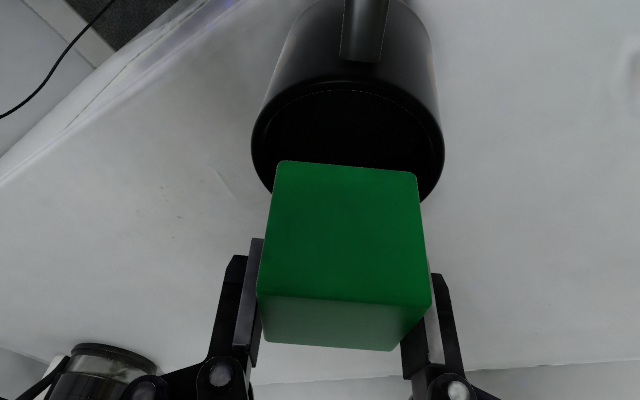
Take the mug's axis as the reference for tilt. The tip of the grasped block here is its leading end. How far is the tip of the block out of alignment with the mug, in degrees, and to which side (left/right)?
4 degrees, left
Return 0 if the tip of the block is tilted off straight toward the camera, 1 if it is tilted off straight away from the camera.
0
